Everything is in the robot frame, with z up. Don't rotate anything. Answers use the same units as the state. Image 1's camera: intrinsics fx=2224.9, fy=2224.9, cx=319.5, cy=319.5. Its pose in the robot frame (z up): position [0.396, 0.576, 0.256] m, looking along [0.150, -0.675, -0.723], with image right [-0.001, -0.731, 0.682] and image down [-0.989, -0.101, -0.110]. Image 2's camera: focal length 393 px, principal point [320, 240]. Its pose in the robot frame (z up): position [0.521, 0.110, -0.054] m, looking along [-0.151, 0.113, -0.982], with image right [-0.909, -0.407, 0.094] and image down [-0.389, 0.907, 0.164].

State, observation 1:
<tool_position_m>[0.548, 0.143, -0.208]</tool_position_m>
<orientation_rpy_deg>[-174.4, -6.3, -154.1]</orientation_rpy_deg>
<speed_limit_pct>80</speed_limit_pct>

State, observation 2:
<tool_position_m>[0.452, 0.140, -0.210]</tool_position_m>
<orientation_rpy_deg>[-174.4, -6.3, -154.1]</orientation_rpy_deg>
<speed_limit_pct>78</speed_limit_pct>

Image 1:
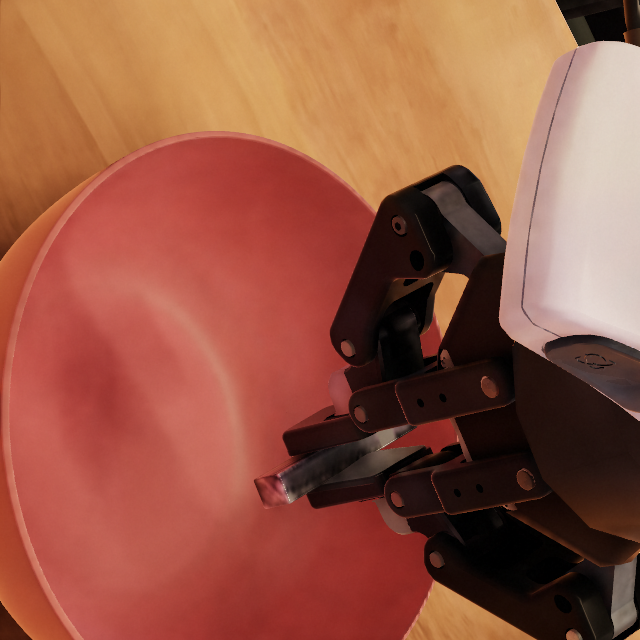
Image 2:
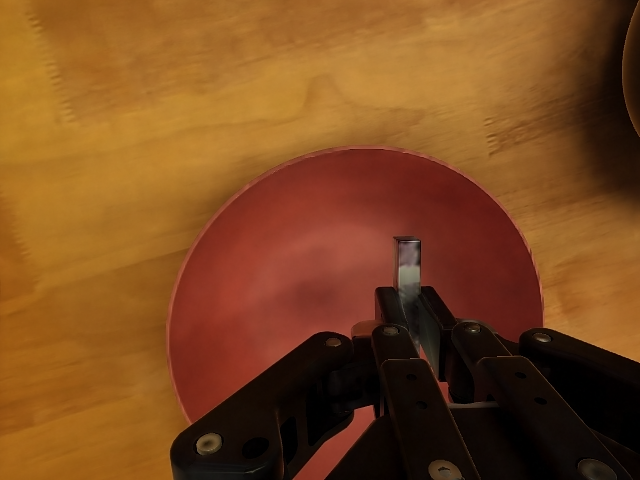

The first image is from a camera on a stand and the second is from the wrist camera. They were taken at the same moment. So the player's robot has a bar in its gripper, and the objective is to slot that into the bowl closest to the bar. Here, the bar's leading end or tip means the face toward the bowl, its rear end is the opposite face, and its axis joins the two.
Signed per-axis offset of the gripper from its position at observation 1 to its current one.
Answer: [-0.096, -0.003, -0.002]
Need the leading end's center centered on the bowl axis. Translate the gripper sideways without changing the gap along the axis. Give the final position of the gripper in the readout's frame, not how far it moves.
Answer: [0.459, 0.164, -0.210]
